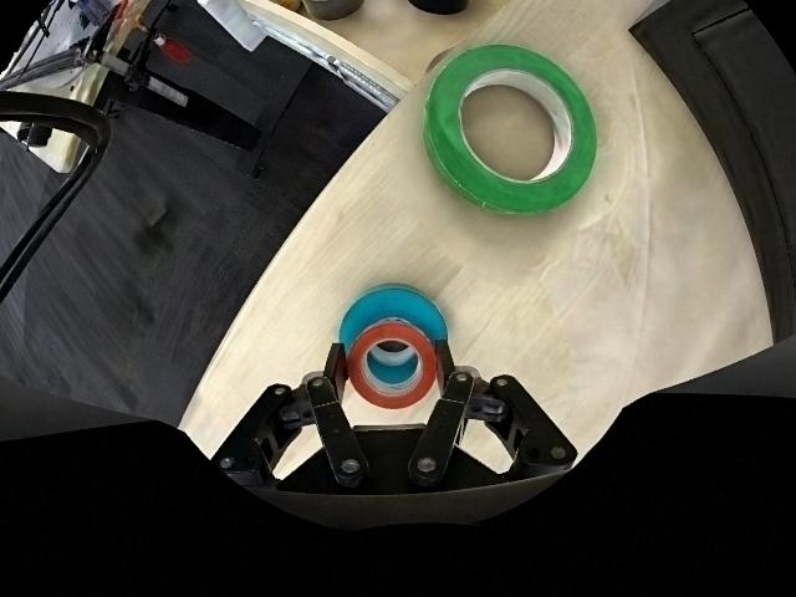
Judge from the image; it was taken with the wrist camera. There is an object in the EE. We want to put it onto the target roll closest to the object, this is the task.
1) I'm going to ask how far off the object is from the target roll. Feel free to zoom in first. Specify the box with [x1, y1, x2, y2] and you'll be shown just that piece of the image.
[290, 240, 510, 460]
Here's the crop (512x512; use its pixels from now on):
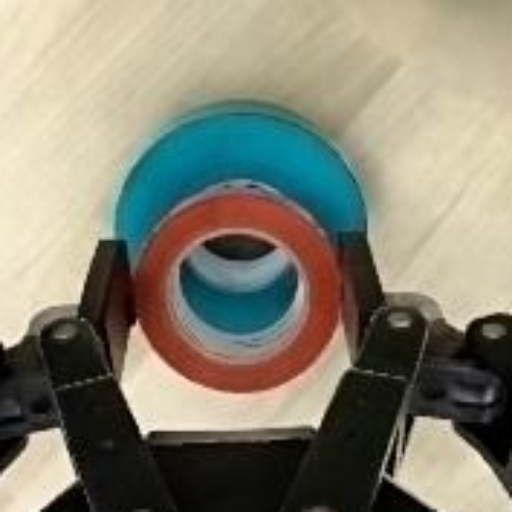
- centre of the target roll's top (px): [240, 238]
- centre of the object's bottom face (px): [238, 278]
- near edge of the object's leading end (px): [242, 183]
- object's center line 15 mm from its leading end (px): [237, 292]
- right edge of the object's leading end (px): [334, 281]
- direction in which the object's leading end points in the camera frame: [0.00, -0.04, 1.00]
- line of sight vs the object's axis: 14°
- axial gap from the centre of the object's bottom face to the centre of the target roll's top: 9 mm
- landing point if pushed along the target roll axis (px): [239, 264]
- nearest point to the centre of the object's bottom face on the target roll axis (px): [239, 251]
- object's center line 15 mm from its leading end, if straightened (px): [238, 303]
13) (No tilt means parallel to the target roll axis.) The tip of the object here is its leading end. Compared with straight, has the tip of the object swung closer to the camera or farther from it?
farther
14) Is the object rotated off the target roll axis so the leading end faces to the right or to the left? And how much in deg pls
right, 1°
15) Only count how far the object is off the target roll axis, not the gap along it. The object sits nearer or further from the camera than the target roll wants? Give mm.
Further, 8 mm.
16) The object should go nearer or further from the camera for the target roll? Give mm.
Nearer, 8 mm.
